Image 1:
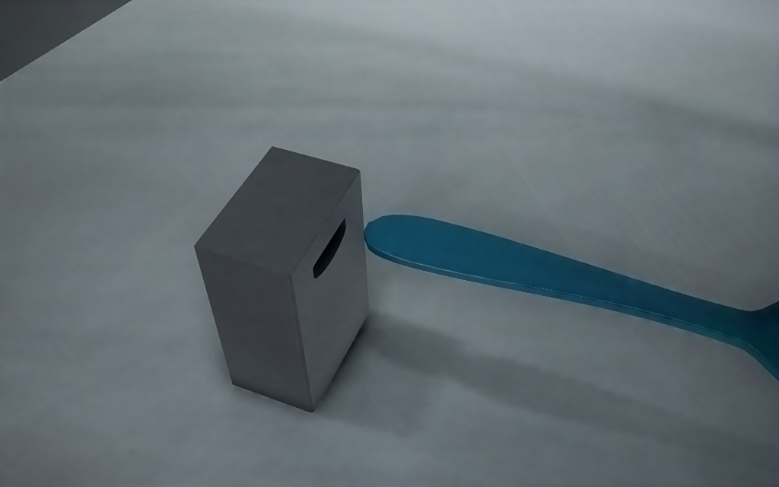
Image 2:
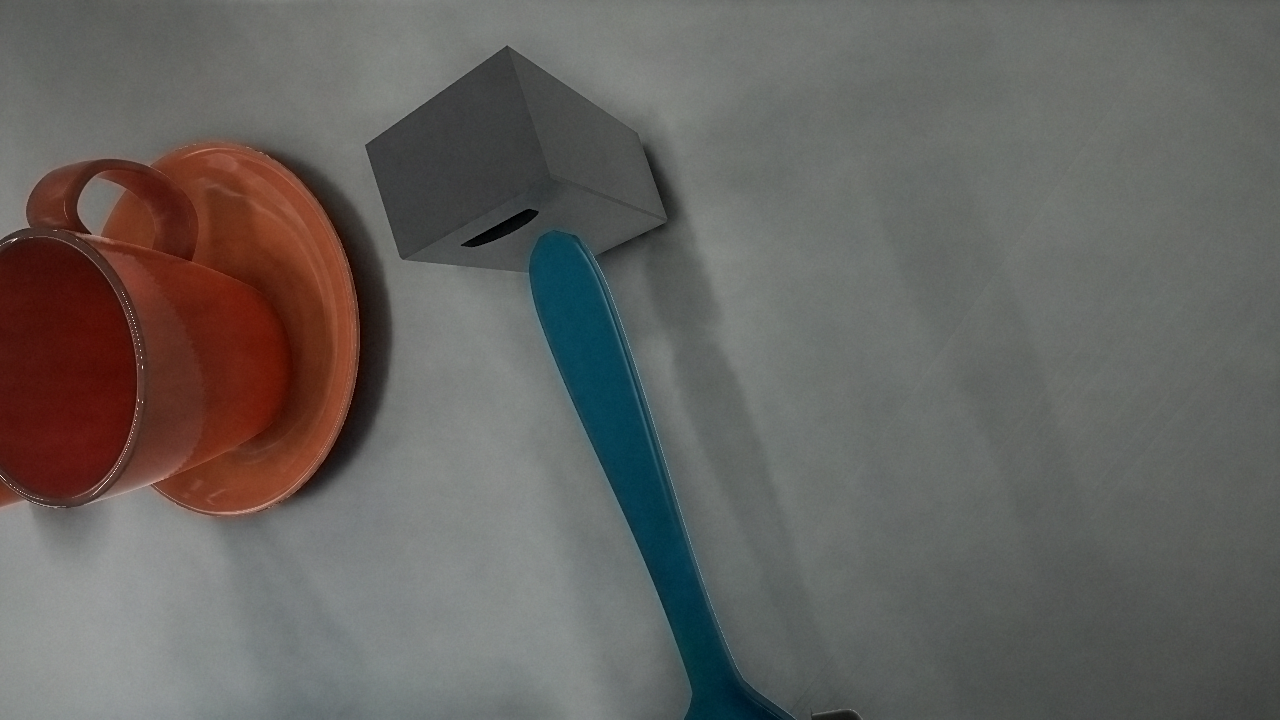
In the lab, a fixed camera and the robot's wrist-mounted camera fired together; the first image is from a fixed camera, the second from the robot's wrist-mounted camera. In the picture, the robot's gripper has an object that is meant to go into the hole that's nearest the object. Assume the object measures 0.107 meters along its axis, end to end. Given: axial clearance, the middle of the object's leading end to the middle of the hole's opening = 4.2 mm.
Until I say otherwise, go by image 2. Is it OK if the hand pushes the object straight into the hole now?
Not yet. Swing the object's back end 3.4° left, pivoting on its leading end. Shift the object 7 mm left and 4 mm away from the camera. Then guide it straight in.
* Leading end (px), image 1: (366, 230)
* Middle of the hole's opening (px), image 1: (330, 251)
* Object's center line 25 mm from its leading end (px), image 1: (487, 265)
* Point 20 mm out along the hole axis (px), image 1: (426, 280)
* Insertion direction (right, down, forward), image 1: [-0.92, -0.27, 0.28]
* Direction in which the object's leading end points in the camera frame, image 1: [-0.94, -0.27, 0.22]
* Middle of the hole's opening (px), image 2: (503, 229)
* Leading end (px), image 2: (548, 234)
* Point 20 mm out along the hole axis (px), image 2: (541, 346)
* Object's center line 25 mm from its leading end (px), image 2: (608, 383)
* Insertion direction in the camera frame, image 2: [-0.32, -0.95, 0.06]
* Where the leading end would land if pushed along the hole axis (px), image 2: (540, 209)
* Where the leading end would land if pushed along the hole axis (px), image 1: (347, 225)

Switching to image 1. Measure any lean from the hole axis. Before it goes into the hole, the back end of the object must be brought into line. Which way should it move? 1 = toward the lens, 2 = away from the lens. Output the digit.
1
